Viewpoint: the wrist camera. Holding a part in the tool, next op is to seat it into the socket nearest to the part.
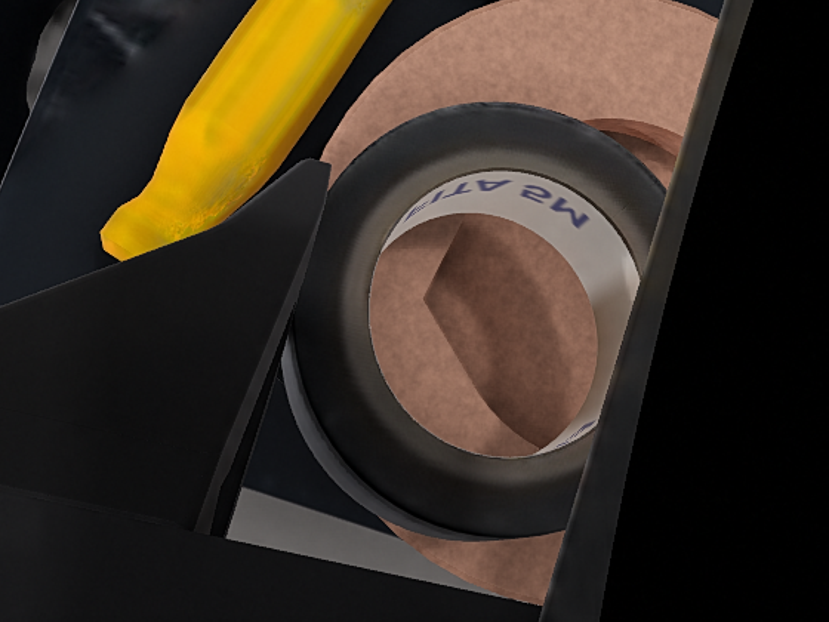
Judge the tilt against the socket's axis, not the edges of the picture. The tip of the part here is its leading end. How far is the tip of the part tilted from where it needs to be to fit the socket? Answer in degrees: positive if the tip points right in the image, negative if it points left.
-2°
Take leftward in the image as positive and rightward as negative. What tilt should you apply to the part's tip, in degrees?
-2°
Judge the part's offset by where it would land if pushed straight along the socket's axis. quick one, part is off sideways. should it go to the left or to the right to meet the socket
to the right
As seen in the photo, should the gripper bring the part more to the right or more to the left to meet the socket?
It should bring it more to the right.
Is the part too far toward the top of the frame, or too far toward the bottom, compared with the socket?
Too far toward the bottom
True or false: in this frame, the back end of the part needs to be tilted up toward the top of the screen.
False
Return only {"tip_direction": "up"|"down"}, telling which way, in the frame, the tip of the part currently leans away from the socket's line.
{"tip_direction": "down"}
